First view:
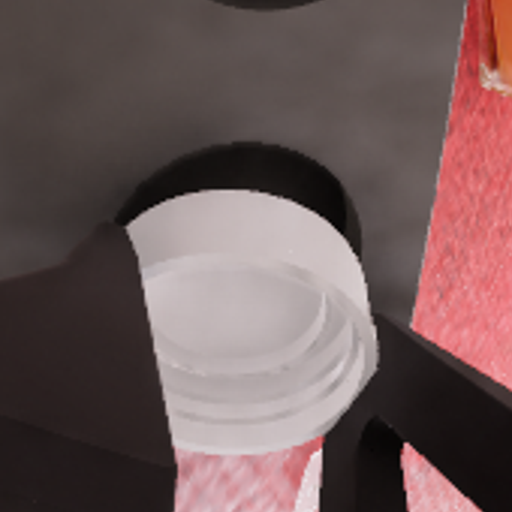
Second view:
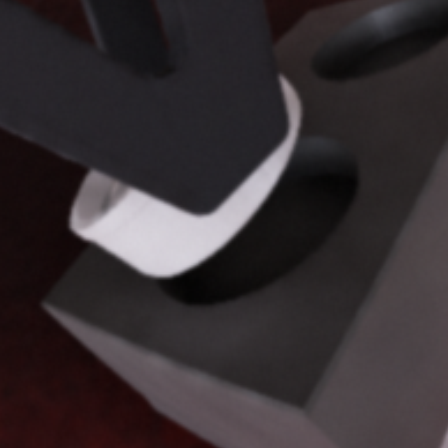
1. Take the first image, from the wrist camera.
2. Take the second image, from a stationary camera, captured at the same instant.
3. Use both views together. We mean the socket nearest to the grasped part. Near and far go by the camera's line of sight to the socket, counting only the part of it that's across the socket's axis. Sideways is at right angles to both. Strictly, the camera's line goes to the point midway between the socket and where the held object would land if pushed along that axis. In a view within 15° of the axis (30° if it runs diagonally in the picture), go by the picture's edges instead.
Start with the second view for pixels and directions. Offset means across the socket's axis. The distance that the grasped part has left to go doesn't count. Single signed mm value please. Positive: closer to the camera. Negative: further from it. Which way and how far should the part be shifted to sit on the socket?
1.2

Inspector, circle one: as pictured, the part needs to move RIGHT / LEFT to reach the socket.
Right

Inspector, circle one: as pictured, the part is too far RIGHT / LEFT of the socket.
Left

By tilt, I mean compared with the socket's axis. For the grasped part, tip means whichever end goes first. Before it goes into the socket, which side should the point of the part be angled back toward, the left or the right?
It should be angled back toward the left.
